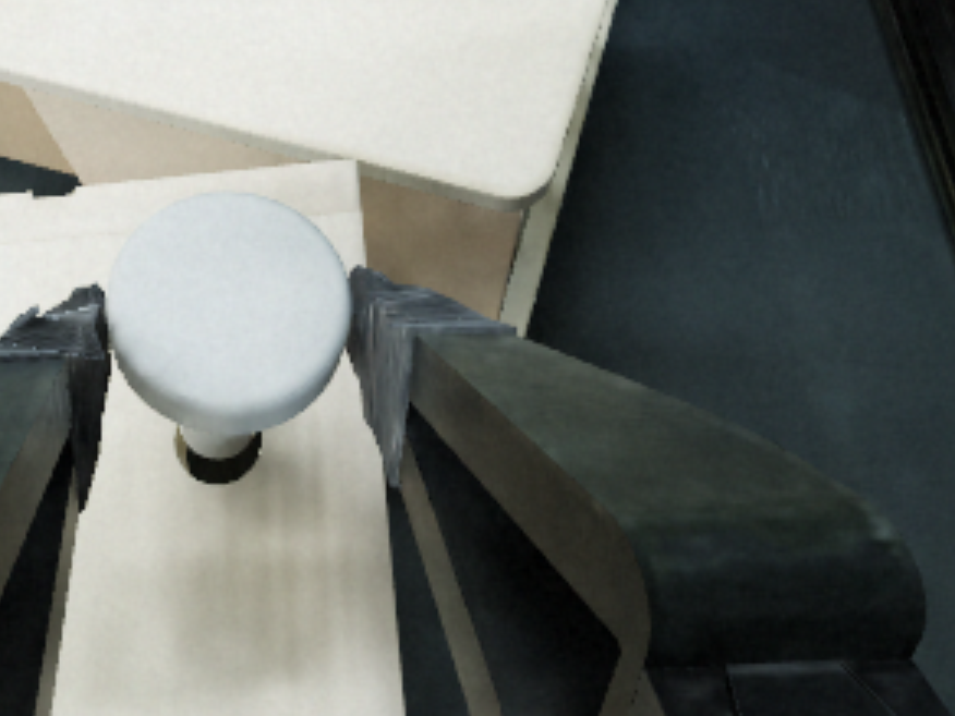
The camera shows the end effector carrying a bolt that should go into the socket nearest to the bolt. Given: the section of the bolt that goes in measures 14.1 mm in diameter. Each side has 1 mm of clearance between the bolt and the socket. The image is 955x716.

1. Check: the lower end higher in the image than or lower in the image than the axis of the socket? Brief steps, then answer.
Lower end at (217, 423), socket at (217, 440)
Gap along the axis ≈ 3.3 mm
Pushed straight in, it lands at (220, 427)
Its miss has a component of 12.5 px toward the top of the picture
Scale that way ≈ 5.3 px/mm
Offset = 12.5 / 5.3 = 2.4 mm
Answer: higher

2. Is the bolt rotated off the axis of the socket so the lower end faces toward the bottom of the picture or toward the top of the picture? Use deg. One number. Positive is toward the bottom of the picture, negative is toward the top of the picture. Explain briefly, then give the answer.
Lower end at (217, 423)
50 mm back along its center line: (227, 309)
If it were straight, that would be at (157, 333)
The difference has a component of 21.8 px toward the top of the picture
At about 6.73 px/mm, that's 21.8 / 6.73 = 3.2 mm
Its tail end leans asin(3.2 / 50) = 4° that way, so its lower end points toward the bottom of the picture
Answer: 4

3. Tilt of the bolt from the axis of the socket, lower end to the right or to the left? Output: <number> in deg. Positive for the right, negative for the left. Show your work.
Lower end at (217, 423)
50 mm back along its center line: (227, 309)
If it were straight, that would be at (157, 333)
The difference has a component of 69.4 px to the right
At about 7.05 px/mm, that's 69.4 / 7.05 = 9.8 mm
Its tail end leans asin(9.8 / 50) = 11° that way, so its lower end points to the left
Answer: -11
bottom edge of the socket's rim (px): (218, 484)
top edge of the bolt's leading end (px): (216, 387)
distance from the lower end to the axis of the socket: 2.4 mm
